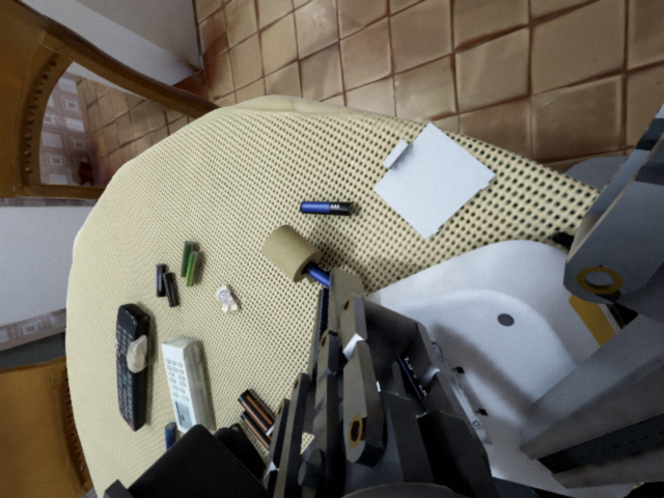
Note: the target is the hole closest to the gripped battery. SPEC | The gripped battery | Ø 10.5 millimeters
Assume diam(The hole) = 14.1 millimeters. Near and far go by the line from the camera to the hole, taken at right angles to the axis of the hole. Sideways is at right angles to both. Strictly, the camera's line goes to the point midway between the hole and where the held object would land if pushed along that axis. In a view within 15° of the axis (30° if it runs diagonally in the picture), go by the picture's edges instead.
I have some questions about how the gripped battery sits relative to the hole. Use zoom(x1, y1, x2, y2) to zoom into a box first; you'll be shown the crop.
zoom(250, 220, 360, 330)
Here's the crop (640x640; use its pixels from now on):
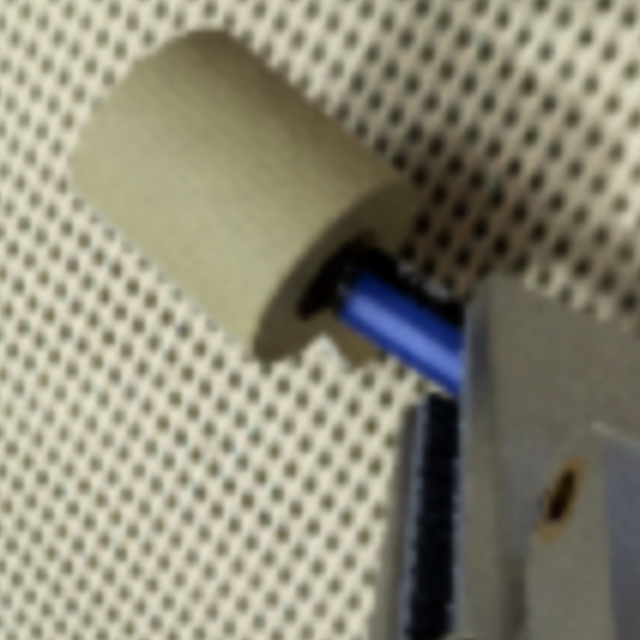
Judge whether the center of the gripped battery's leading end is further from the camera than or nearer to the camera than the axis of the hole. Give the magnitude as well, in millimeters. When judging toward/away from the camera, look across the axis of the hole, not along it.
Unclear from this view: somewhere between 7.0 mm nearer and 4.0 mm further. A closer look or another angle would help.
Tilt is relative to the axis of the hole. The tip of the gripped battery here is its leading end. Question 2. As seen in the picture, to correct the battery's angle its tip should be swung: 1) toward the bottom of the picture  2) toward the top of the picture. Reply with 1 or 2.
2
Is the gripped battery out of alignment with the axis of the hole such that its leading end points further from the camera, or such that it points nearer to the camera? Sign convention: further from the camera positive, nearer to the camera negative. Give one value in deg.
-4
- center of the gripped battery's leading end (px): (351, 278)
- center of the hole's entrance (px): (338, 274)
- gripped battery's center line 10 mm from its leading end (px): (417, 321)
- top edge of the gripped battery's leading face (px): (375, 242)
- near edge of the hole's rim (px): (324, 262)
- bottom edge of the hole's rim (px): (299, 318)
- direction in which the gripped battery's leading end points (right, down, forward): [-0.83, -0.52, 0.20]
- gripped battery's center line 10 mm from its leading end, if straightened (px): (410, 330)
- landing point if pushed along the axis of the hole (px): (342, 270)
